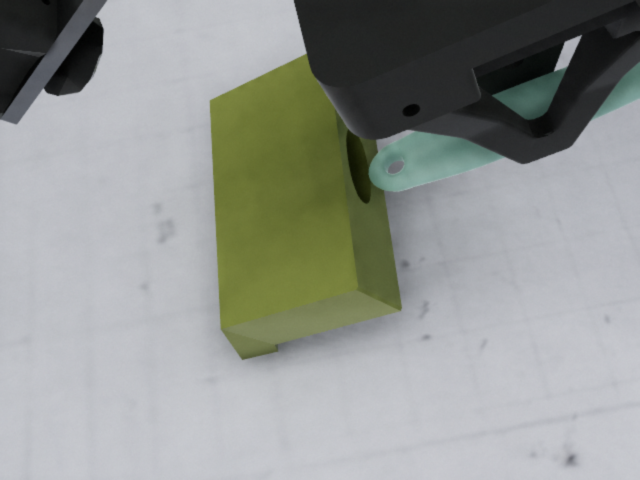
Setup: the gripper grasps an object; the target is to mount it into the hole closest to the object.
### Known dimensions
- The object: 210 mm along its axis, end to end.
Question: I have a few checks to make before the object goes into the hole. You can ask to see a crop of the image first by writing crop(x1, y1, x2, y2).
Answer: crop(320, 80, 480, 240)
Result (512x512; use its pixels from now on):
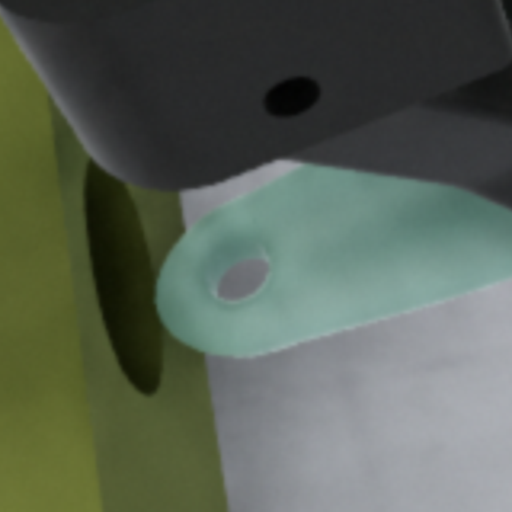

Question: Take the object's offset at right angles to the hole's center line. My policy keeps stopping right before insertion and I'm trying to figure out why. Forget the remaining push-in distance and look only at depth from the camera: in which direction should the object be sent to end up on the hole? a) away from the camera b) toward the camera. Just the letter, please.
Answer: b

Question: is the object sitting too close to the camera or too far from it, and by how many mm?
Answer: too far from the camera, 4.2 mm

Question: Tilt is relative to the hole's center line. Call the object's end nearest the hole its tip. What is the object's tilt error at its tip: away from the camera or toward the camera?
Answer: The tip is off by 12° toward the camera.
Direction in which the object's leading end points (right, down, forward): [-0.90, 0.35, 0.26]
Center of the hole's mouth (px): [123, 273]
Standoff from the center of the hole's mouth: 0.1 mm
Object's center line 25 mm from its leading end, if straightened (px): [421, 215]
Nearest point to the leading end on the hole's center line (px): [125, 273]
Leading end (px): [158, 313]
